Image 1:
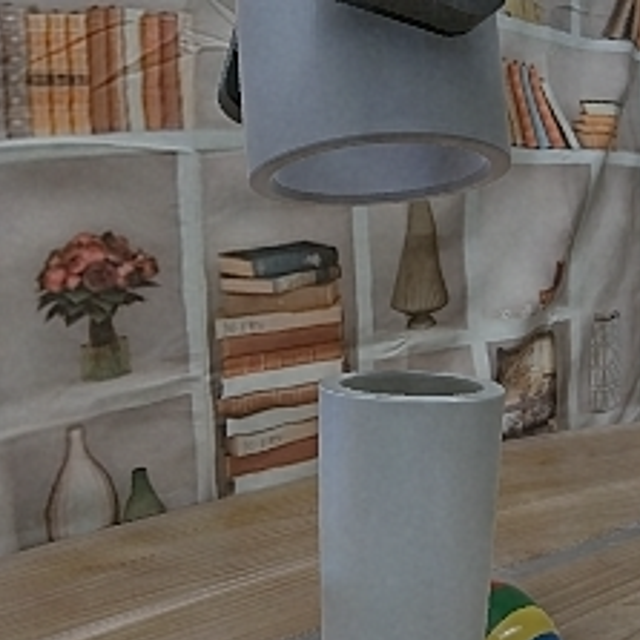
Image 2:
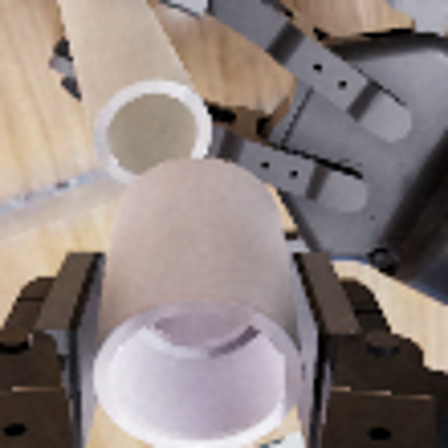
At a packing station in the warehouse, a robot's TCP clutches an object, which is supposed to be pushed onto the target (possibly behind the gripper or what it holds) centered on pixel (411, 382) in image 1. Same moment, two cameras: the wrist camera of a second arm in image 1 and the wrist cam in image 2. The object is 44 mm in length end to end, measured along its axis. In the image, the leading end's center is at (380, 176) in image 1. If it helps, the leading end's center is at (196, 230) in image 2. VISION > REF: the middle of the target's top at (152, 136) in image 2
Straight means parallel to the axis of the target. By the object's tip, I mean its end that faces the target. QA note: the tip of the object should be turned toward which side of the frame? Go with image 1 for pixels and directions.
Left
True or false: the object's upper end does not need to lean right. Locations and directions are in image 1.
false
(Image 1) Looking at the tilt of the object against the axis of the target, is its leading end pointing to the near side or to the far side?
near side
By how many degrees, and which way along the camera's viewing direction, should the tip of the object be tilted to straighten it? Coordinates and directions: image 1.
10.1° away from the camera
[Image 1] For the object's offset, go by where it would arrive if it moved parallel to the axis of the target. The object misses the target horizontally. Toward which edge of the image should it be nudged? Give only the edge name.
right
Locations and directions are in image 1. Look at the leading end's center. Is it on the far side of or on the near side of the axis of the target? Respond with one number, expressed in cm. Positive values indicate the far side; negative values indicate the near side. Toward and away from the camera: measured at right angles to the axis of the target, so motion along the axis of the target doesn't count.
-0.64
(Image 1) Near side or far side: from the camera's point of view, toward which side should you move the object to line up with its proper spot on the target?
Far side
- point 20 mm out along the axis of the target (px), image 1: (414, 245)
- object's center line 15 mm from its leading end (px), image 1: (371, 76)
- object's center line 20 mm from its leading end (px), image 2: (197, 291)
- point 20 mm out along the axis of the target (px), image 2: (168, 179)
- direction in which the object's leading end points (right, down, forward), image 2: [0.04, -0.61, 0.79]
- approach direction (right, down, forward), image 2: [-0.16, -0.59, 0.79]
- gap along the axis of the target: 2.93 cm
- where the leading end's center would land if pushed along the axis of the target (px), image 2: (170, 161)
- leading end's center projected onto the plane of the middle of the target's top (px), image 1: (377, 389)
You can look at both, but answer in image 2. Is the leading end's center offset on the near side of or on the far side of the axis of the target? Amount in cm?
0.78 cm to the far side
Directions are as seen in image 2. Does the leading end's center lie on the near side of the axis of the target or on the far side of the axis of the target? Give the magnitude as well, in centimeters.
0.78 cm to the far side
